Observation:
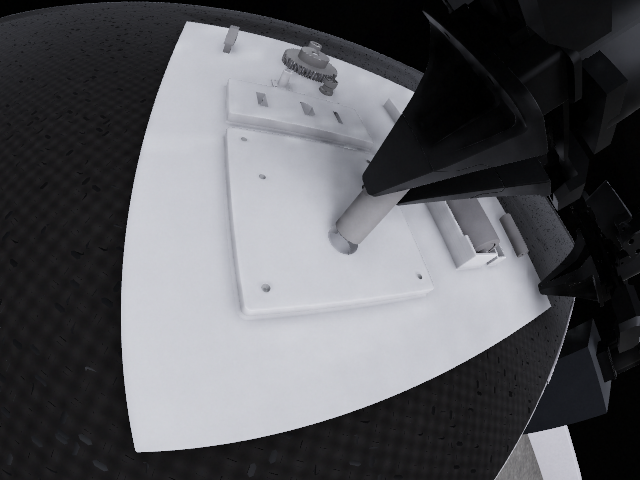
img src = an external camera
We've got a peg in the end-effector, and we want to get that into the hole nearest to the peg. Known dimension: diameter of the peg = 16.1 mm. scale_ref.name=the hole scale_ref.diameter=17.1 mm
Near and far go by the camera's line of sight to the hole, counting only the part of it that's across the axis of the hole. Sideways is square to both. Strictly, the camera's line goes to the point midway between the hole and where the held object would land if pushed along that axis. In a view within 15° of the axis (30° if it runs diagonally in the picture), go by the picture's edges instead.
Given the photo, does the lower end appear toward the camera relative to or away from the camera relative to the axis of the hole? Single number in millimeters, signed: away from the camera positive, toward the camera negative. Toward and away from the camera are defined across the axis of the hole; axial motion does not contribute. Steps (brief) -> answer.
Lower end at (348, 232), hole at (343, 239)
Gap along the axis ≈ 5.4 mm
Pushed straight in, it lands at (342, 238)
Its miss has a component of 0.2 px away from the camera
Scale that way ≈ 1.37 px/mm
Offset = 0.2 / 1.37 = 0.1 mm
Final answer: 0.1

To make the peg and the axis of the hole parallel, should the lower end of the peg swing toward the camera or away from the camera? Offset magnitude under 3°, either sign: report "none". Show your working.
If it were straight, the peg would be seen about 48° from end-on
It's seen about 65° from end-on
Its top leans 65 - 48 = 17° away from the camera, so its lower end points toward the camera
Final answer: Away
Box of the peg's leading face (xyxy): [334, 221, 360, 244]
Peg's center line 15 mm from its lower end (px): (367, 211)
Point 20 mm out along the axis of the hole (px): (364, 216)
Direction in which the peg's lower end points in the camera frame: [-0.55, 0.67, 0.50]
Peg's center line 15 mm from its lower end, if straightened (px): (364, 215)
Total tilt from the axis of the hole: 17°
